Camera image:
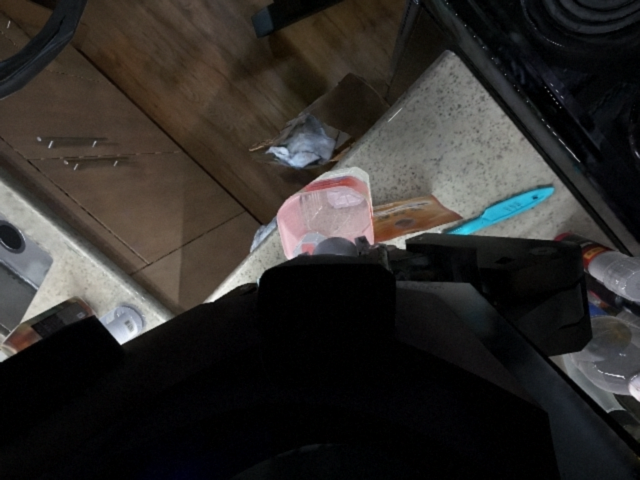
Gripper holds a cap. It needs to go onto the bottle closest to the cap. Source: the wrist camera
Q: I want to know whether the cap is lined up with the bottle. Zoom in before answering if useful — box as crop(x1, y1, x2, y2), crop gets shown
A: crop(280, 170, 420, 310)
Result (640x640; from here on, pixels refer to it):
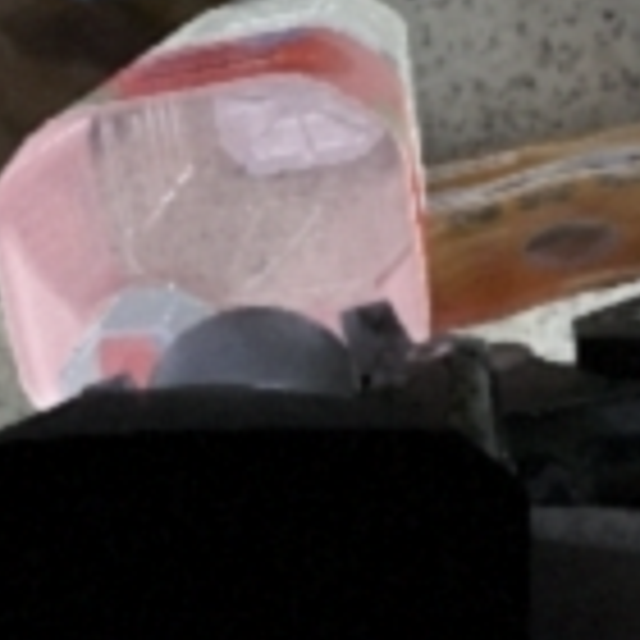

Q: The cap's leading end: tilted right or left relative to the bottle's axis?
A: left

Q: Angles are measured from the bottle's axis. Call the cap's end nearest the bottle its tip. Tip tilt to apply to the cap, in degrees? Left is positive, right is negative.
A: -8.4°

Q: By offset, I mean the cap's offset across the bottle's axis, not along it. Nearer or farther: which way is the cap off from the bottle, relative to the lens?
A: Nearer

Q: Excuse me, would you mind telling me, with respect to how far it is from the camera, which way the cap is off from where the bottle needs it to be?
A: Too near the camera

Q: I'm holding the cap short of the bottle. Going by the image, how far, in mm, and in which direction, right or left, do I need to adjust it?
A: 17.1 mm, left
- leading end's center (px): (255, 413)
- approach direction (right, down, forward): [0.17, -0.34, 0.93]
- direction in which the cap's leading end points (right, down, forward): [0.01, -0.34, 0.94]
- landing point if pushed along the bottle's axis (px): (268, 369)
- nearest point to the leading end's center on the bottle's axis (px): (115, 448)
